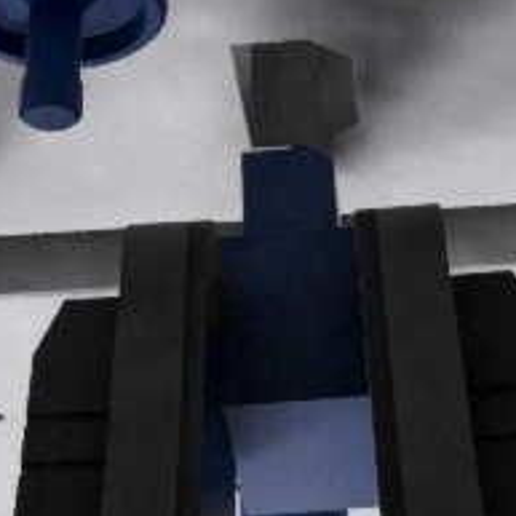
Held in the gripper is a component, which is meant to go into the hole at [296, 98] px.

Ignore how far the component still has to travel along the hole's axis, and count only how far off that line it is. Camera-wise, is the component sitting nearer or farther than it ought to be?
farther
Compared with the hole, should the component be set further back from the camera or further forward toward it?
Further forward
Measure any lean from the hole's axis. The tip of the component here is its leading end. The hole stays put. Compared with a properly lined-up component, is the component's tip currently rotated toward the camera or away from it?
The tip is rotated 8° away from the camera.
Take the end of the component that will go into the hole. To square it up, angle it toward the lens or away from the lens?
Toward the lens
